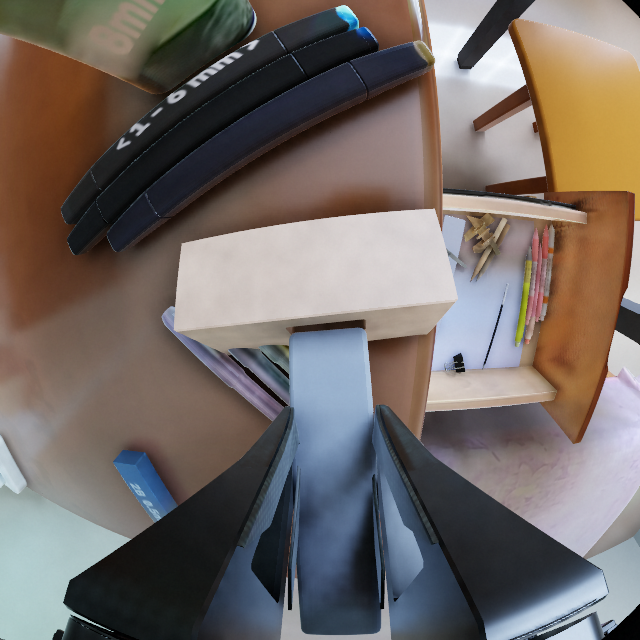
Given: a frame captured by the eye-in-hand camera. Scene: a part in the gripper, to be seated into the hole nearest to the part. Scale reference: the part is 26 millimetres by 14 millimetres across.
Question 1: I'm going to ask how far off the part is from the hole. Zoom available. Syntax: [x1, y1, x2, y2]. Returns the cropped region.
[210, 280, 570, 640]
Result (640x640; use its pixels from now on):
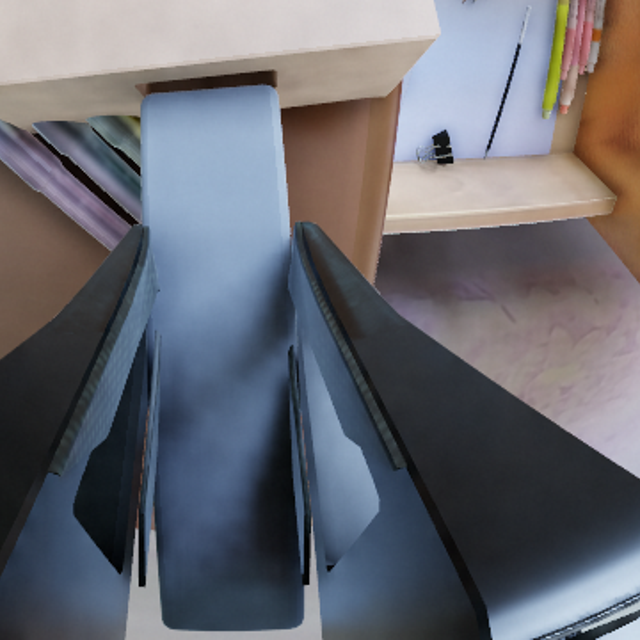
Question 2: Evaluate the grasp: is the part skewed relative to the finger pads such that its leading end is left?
Yes
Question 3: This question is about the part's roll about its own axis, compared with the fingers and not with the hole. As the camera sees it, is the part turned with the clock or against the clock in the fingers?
against
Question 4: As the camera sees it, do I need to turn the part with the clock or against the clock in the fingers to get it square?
with
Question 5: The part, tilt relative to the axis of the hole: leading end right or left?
Right
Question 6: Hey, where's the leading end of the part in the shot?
(210, 98)
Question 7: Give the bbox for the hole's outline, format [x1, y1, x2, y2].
[132, 69, 278, 102]
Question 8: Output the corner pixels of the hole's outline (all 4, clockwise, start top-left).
(132, 84), (278, 69), (276, 88), (148, 102)
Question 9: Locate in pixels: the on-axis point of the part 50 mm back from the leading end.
(223, 359)
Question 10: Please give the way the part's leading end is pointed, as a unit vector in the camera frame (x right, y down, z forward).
[-0.04, -0.92, 0.38]
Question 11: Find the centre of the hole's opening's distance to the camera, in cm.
10.7 cm
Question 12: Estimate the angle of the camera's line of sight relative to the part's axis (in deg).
71°
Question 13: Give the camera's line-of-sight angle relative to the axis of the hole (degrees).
75°
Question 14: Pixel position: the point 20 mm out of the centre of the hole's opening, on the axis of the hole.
(217, 190)
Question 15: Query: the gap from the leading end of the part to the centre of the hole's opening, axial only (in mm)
1.9 mm
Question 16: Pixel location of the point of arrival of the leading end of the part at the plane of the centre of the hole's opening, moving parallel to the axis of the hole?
(209, 89)
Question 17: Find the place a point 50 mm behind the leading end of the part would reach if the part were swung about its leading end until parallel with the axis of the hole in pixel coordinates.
(231, 354)
